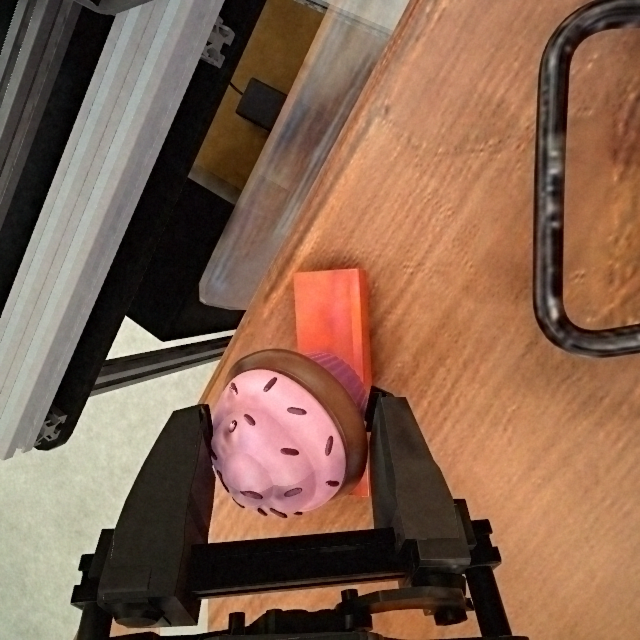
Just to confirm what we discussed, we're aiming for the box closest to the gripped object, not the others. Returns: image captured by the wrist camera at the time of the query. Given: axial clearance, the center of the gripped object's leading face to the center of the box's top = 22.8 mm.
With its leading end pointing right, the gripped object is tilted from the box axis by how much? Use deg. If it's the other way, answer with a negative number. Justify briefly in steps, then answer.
Leading end at (329, 390)
50 mm back along its center line: (238, 476)
If it were straight, that would be at (272, 434)
The difference has a component of 39.9 px left
At about 3.6 px/mm, that's 39.9 / 3.6 = 11.1 mm
Its back end leans asin(11.1 / 50) = 13° that way, so its leading end points right
Answer: 13

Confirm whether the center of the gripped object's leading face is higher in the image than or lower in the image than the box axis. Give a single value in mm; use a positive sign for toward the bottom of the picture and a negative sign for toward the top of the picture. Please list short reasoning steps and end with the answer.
Leading end at (329, 390), box at (330, 383)
Gap along the axis ≈ 22.8 mm
Pushed straight on, it lands at (345, 378)
Its miss has a component of 6.0 px toward the top of the picture
Scale that way ≈ 2.46 px/mm
Offset = 6.0 / 2.46 = 2.4 mm
Answer: -2.4

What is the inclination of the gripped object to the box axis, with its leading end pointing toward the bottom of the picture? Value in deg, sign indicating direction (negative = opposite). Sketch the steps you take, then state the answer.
Leading end at (329, 390)
50 mm back along its center line: (238, 476)
If it were straight, that would be at (272, 434)
The difference has a component of 51.2 px toward the bottom of the picture
At about 3.84 px/mm, that's 51.2 / 3.84 = 13.3 mm
Its back end leans asin(13.3 / 50) = 15° that way, so its leading end points toward the top of the picture
Answer: -15
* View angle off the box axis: 20°
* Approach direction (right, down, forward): [0.30, -0.06, 0.95]
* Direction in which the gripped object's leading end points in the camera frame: [0.49, -0.32, 0.81]
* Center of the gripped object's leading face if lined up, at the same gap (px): (313, 396)
